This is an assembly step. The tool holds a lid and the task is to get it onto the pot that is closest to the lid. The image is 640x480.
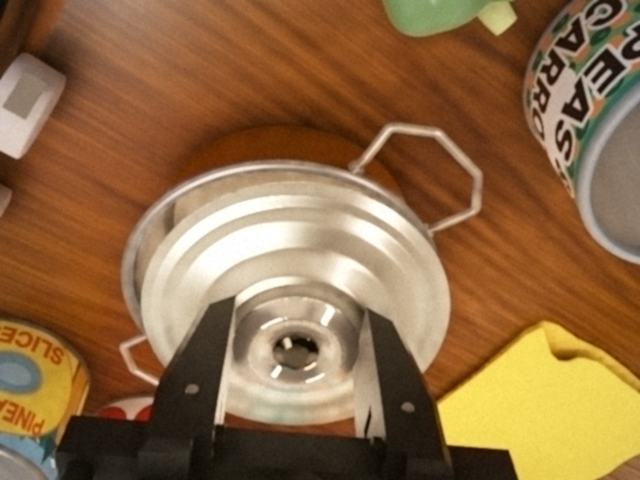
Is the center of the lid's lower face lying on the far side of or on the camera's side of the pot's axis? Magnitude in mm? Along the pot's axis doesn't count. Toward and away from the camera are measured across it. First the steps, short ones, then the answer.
Leading end at (296,316), pot at (282,297)
Gap along the axis ≈ 8.4 mm
Pushed straight on, it lands at (297,296)
Its miss has a component of 1.1 px towards the camera
Scale that way ≈ 2.28 px/mm
Offset = 1.1 / 2.28 = 0.5 mm
=> Camera's side, 0.5 mm

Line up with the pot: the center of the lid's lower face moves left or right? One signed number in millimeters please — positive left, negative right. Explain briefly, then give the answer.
Leading end at (296,316), pot at (282,297)
Gap along the axis ≈ 8.4 mm
Pushed straight on, it lands at (297,296)
Its miss has a component of 14.1 px right
Scale that way ≈ 3.19 px/mm
Offset = 14.1 / 3.19 = 4.4 mm
=> +4.4

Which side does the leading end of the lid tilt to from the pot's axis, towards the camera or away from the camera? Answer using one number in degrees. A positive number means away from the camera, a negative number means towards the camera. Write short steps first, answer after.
If it were straight, the lid would be seen about 46° from end-on
It's seen about 39° from end-on
Its rear end leans 46 - 39 = 7° towards the camera, so its leading end points away from the camera
=> +7

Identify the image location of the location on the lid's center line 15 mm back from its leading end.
(295,350)

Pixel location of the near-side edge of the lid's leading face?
(302,180)

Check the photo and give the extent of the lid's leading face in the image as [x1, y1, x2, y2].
[143, 179, 447, 420]

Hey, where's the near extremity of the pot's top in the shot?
(285,161)

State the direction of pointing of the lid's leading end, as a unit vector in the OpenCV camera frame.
[-0.02, -0.53, 0.85]

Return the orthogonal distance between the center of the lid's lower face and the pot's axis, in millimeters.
4.4 mm

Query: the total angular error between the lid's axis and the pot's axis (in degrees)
7 degrees
